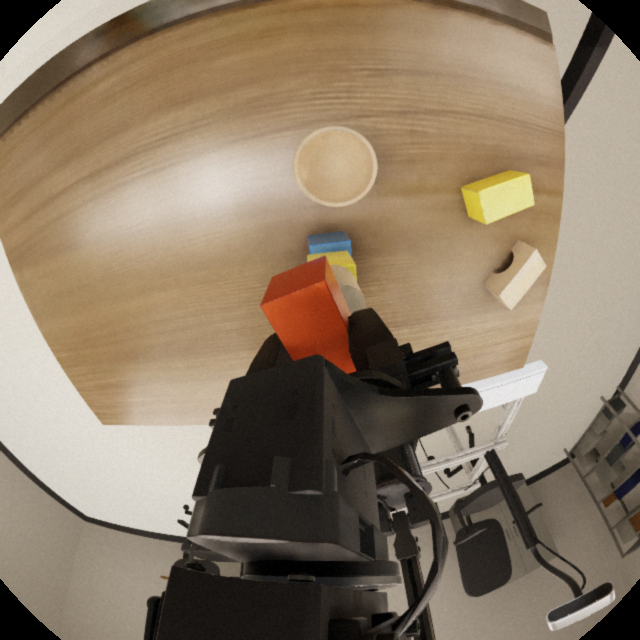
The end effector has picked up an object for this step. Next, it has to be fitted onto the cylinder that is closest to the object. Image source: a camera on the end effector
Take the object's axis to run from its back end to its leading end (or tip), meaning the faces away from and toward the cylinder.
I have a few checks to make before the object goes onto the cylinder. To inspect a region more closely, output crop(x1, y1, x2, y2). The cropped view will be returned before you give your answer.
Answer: crop(250, 240, 420, 410)
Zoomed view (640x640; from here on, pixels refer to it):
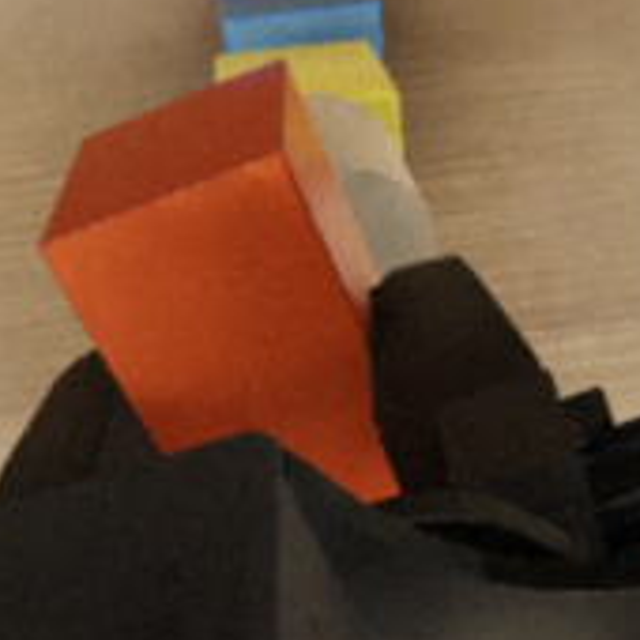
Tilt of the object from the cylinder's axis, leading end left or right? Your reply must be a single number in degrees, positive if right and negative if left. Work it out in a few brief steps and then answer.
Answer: Leading end at (271, 285)
20 mm back along its center line: (270, 367)
If it were straight, that would be at (285, 366)
The difference has a component of 15.4 px left
At about 8.04 px/mm, that's 15.4 / 8.04 = 1.9 mm
Its back end leans asin(1.9 / 20) = 5° that way, so its leading end points right
Answer: 5
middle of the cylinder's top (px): (336, 261)
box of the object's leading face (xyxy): [78, 55, 437, 467]
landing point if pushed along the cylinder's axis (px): (268, 272)
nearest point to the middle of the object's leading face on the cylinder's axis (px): (339, 273)
